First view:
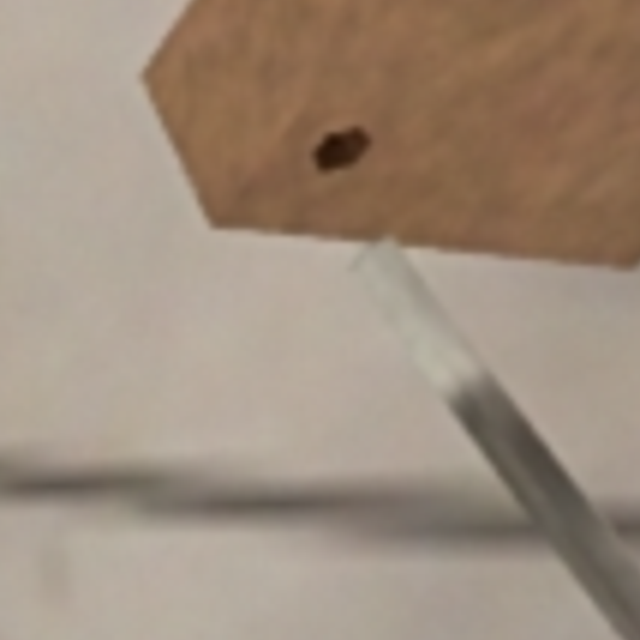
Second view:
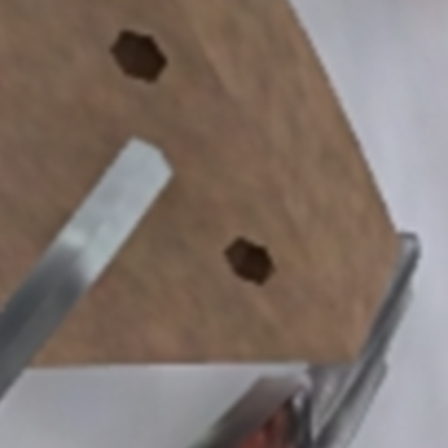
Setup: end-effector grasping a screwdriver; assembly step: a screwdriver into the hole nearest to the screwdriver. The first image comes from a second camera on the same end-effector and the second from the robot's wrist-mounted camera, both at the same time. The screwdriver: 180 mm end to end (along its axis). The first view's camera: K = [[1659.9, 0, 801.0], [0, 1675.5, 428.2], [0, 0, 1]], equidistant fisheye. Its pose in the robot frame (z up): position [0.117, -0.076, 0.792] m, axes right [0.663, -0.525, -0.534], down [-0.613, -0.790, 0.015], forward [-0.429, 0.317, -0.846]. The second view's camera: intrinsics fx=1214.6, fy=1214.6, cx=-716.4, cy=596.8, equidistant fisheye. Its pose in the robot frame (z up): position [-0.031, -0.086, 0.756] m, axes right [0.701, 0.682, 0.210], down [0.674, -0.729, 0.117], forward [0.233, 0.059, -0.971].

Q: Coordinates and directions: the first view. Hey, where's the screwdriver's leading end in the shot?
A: [373, 256]
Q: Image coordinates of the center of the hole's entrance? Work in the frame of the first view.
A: [340, 150]
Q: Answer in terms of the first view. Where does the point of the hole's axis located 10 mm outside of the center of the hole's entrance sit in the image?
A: [376, 214]
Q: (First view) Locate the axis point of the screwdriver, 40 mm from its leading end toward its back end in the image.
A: [589, 561]
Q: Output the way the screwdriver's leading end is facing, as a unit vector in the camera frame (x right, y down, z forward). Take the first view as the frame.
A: [-0.60, -0.77, 0.22]
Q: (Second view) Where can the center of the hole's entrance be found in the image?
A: [138, 56]
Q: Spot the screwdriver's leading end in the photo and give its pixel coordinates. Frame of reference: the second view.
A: [147, 161]
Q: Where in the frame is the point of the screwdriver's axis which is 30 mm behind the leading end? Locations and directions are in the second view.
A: [10, 347]
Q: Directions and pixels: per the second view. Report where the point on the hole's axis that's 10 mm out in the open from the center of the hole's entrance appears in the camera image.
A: [109, 101]
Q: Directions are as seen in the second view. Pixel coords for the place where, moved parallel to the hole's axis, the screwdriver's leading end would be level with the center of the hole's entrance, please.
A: [204, 65]
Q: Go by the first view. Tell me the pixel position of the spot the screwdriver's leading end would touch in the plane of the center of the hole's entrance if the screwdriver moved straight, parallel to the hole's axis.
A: [301, 121]
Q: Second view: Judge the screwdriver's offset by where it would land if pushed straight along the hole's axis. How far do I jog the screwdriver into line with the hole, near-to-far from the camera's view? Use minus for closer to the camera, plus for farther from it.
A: +5 mm
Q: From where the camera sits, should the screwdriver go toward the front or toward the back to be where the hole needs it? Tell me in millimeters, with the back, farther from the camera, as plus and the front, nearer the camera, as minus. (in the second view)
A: +5 mm
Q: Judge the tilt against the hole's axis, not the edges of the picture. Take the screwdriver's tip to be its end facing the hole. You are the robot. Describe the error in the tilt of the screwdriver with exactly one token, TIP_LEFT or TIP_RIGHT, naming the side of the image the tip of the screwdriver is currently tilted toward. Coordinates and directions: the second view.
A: TIP_RIGHT
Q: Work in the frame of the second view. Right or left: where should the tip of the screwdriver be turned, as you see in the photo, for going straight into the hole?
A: left
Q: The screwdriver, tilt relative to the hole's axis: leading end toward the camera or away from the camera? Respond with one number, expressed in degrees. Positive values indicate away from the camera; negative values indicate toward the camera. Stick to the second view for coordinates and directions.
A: -7
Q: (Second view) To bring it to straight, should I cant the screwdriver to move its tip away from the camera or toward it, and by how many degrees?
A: Tip away from the camera, 7°
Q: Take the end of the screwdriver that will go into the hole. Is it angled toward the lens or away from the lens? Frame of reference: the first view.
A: Toward the lens
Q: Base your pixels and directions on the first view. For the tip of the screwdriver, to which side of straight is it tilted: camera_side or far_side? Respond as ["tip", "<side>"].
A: ["tip", "camera_side"]
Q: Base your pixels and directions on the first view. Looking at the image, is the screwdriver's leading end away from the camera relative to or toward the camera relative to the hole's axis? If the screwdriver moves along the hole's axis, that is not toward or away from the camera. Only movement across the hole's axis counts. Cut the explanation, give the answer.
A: Toward
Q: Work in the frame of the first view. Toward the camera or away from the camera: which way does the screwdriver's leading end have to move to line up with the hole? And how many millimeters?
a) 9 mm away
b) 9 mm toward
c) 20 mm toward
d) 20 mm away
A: a
